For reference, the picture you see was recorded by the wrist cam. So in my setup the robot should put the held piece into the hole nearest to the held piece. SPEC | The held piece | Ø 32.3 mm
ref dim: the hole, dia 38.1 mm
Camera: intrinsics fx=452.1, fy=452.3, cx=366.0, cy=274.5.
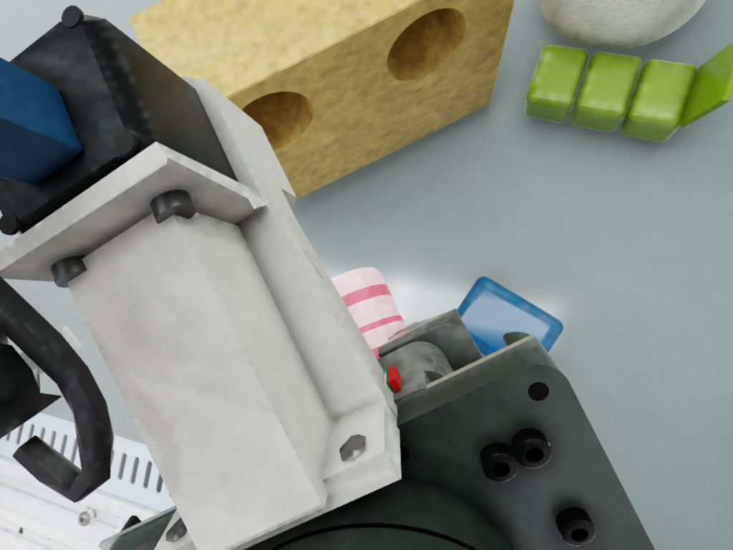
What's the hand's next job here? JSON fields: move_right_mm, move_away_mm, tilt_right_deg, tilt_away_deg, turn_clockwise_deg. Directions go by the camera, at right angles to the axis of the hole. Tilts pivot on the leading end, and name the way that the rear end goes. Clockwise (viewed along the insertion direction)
{"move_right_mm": 1.7, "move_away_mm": -1.7, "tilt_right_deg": 1, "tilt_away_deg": 1, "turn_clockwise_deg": 0}
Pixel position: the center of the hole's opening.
[273, 123]
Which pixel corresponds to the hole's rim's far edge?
[283, 146]
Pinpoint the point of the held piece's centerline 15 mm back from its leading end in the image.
[356, 317]
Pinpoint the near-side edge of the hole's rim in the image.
[261, 96]
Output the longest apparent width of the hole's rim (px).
87 px
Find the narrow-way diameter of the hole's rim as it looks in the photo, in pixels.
54 px
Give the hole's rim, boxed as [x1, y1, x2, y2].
[230, 91, 313, 151]
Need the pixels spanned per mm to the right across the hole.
2.3
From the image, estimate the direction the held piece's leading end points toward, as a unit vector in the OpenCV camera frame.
[-0.40, -0.88, 0.26]
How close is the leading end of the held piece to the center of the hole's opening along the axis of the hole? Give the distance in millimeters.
78.8 mm
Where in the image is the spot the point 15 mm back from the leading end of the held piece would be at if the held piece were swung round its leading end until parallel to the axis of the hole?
[357, 317]
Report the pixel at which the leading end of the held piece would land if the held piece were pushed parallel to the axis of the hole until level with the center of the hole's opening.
[270, 127]
